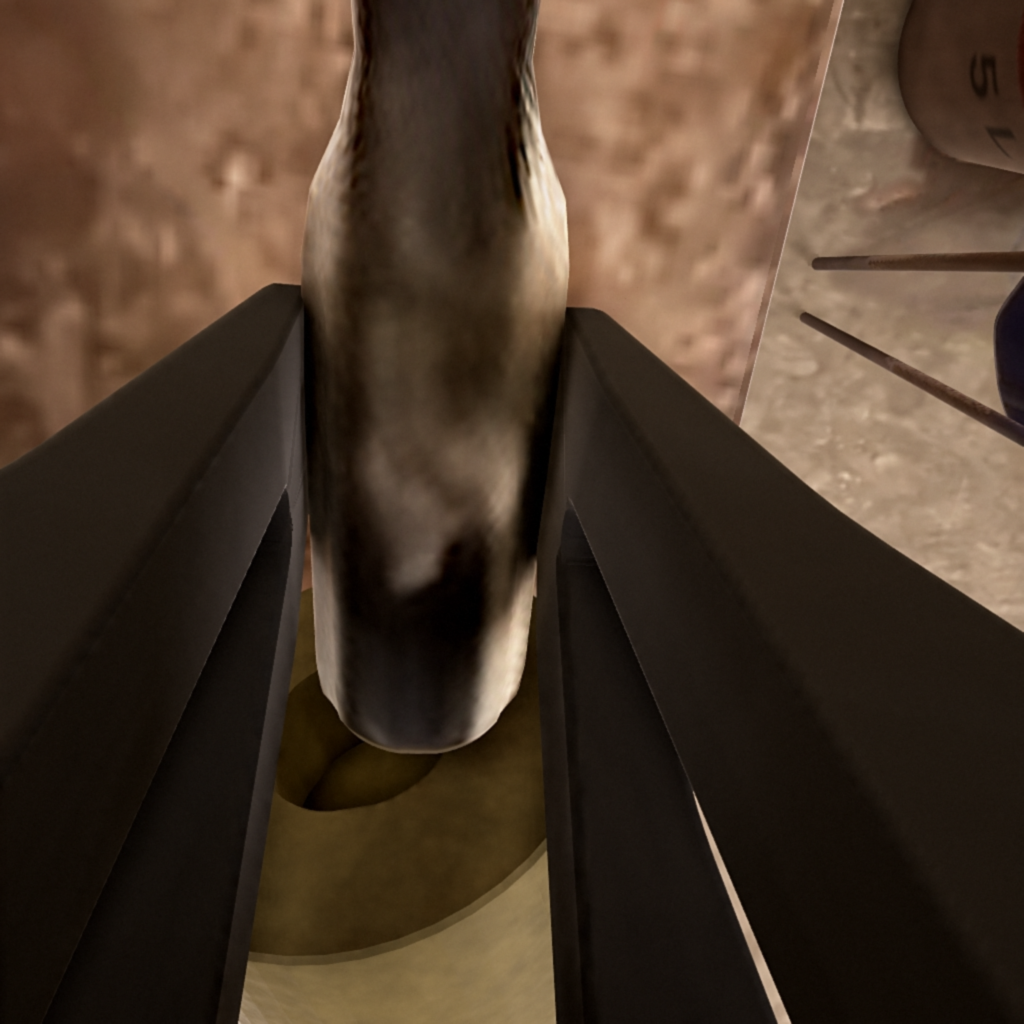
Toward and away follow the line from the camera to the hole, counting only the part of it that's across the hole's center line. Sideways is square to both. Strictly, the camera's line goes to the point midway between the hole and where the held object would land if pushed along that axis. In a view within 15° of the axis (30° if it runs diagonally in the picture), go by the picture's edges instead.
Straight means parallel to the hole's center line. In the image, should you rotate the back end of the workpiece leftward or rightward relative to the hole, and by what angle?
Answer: Leftward, 13.9°
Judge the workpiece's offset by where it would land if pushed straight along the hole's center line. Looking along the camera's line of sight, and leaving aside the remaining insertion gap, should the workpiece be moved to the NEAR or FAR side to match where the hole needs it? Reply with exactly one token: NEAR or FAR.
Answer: FAR
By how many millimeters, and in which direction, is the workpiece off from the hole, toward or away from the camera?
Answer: 4.7 mm toward the camera
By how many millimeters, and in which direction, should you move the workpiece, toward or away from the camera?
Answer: 4.7 mm away from the camera
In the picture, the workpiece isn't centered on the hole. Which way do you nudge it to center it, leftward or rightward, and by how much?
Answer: Leftward, 5.9 mm
